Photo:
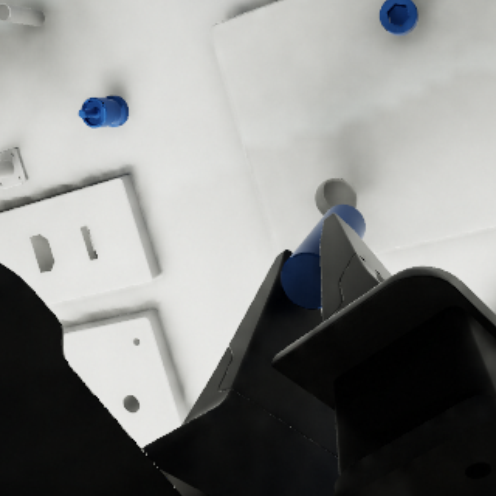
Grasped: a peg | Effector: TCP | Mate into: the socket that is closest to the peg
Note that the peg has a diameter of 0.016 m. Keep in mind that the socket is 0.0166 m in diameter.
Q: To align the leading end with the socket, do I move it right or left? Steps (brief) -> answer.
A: Leading end at (344, 225), socket at (335, 199)
Gap along the axis ≈ 13.8 mm
Pushed straight in, it lands at (351, 215)
Its miss has a component of 15.6 px right
Scale that way ≈ 2.5 px/mm
Offset = 15.6 / 2.5 = 6.2 mm
Answer: left

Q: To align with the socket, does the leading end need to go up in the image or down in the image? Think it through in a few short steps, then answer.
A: Leading end at (344, 225), socket at (335, 199)
Gap along the axis ≈ 13.8 mm
Pushed straight in, it lands at (351, 215)
Its miss has a component of 15.3 px down in the image
Scale that way ≈ 2.49 px/mm
Offset = 15.3 / 2.49 = 6.1 mm
Answer: up

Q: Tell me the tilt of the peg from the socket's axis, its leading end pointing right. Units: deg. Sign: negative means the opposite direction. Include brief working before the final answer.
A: Leading end at (344, 225)
30 mm back along its center line: (325, 255)
If it were straight, that would be at (324, 252)
The difference has a component of 0.4 px right
At about 3.2 px/mm, that's 0.4 / 3.2 = 0.1 mm
Its back end leans asin(0.1 / 30) = 0° that way
Answer: 0

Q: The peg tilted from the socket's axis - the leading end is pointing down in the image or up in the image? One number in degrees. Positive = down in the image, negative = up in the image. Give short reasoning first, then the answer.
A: Leading end at (344, 225)
30 mm back along its center line: (325, 255)
If it were straight, that would be at (324, 252)
The difference has a component of 2.5 px down in the image
At about 3.19 px/mm, that's 2.5 / 3.19 = 0.8 mm
Its back end leans asin(0.8 / 30) = 2° that way, so its leading end points up in the image
Answer: -2

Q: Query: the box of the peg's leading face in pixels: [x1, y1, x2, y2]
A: [323, 204, 366, 246]

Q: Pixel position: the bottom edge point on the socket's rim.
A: (335, 220)

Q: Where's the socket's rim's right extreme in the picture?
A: (357, 200)

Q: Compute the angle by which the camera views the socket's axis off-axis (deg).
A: 18°

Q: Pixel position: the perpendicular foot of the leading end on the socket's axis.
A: (327, 207)

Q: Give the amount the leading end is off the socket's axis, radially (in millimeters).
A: 8.7 mm
